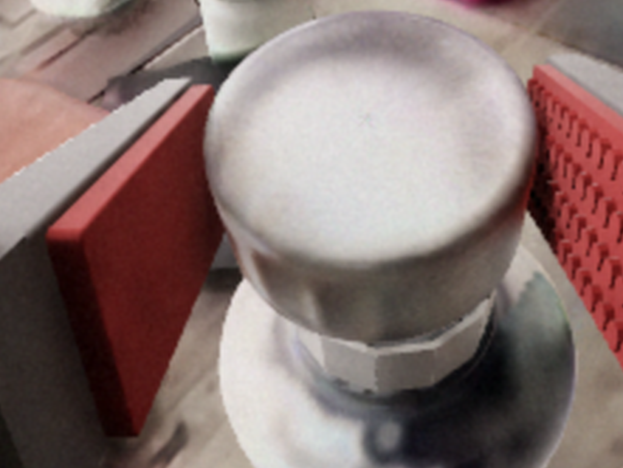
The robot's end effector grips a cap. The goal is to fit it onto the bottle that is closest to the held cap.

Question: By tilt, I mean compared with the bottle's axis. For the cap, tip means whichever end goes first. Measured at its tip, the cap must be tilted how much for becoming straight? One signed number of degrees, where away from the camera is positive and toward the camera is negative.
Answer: -5°
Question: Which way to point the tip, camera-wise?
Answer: Toward the camera.
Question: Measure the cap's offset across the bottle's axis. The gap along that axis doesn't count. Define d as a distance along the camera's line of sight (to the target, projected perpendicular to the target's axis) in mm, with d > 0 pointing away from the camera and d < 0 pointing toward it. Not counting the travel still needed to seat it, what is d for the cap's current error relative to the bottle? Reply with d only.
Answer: -3.7
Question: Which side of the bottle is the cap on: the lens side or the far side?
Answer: the lens side
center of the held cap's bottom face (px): (373, 212)
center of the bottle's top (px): (389, 258)
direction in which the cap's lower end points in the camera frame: [0.08, 0.45, 0.89]
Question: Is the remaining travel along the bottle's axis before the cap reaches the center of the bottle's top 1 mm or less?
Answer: no
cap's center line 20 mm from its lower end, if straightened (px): (368, 121)
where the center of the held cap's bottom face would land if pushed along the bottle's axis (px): (376, 275)
